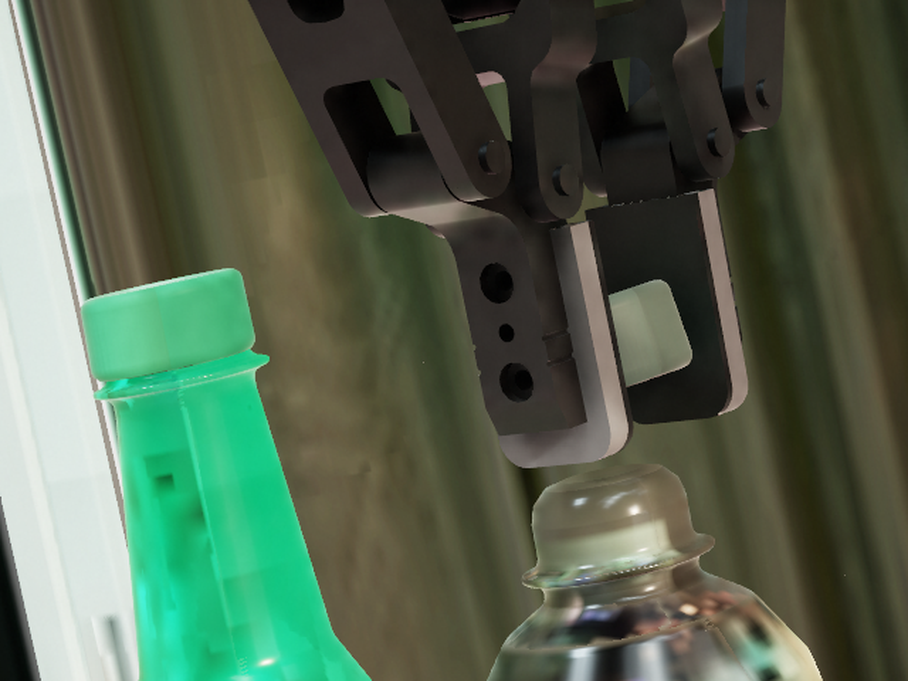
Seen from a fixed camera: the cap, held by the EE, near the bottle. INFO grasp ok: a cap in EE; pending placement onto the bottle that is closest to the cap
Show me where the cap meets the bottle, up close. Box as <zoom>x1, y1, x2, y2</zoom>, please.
<zoom>390, 220, 740, 570</zoom>
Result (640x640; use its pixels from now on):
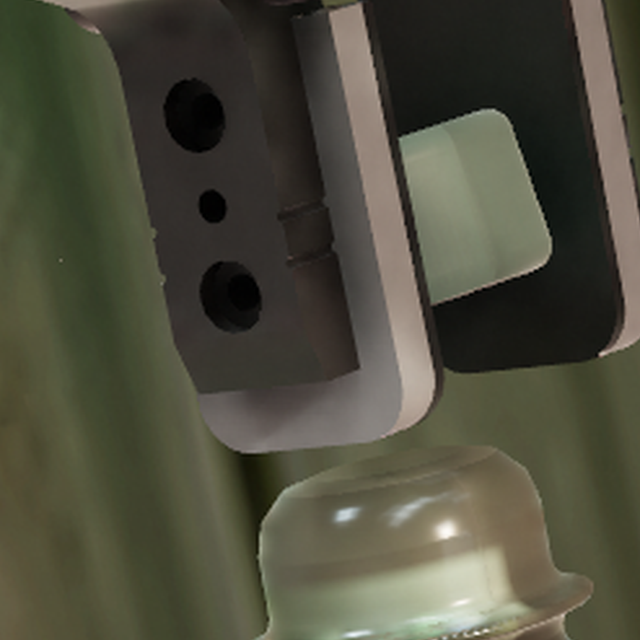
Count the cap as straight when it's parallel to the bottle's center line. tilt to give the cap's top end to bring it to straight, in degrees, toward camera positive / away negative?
+5°
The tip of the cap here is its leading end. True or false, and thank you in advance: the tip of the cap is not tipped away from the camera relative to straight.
True
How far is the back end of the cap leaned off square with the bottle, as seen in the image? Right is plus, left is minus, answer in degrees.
-7°
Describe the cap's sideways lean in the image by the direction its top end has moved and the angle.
Left, 7°
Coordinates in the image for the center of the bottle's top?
[386, 463]
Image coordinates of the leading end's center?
[402, 315]
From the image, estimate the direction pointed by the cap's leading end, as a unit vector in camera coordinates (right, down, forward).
[0.33, 0.94, -0.02]
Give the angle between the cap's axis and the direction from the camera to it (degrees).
90
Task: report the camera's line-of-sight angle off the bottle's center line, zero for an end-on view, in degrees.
83
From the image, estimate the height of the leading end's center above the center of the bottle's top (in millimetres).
12.8
